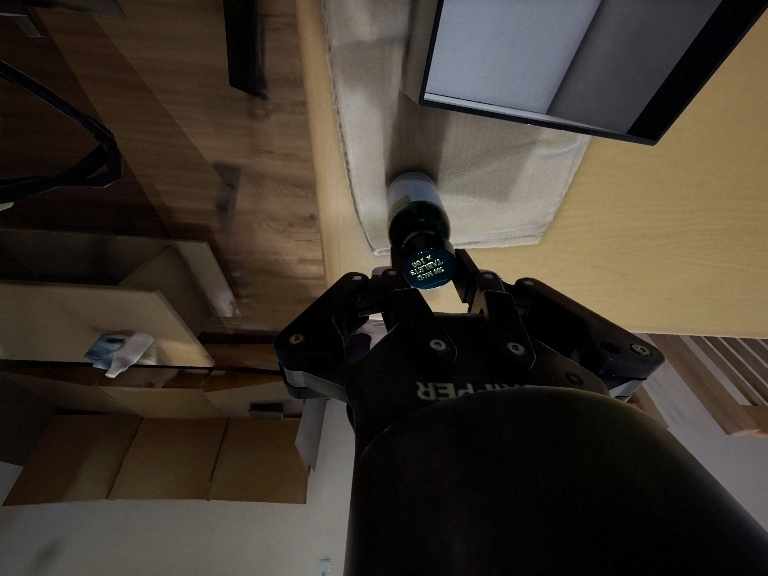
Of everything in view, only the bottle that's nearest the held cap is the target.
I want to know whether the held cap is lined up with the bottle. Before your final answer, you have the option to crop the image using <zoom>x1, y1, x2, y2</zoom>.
<zoom>370, 210, 470, 310</zoom>
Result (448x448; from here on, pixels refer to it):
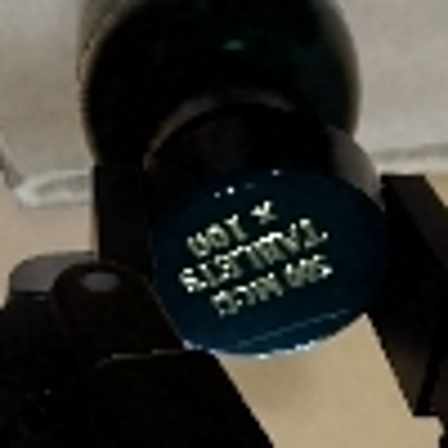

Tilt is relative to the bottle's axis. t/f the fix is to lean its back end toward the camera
true

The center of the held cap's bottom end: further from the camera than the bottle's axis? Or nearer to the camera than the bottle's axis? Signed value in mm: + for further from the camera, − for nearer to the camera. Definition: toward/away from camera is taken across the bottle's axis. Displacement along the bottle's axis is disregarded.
3.4

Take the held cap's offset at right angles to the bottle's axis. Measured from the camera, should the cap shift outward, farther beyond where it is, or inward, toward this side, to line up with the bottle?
Inward

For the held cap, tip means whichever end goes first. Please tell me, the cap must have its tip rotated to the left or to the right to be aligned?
To the left.
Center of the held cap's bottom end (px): (252, 213)
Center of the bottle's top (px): (237, 188)
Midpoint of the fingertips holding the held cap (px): (248, 222)
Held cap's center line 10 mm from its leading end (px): (258, 256)
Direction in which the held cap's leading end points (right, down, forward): [0.03, -0.75, 0.66]
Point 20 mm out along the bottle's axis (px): (254, 266)
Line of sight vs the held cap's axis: 42 degrees
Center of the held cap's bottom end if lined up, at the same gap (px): (239, 198)
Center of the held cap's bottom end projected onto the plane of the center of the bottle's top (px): (250, 203)
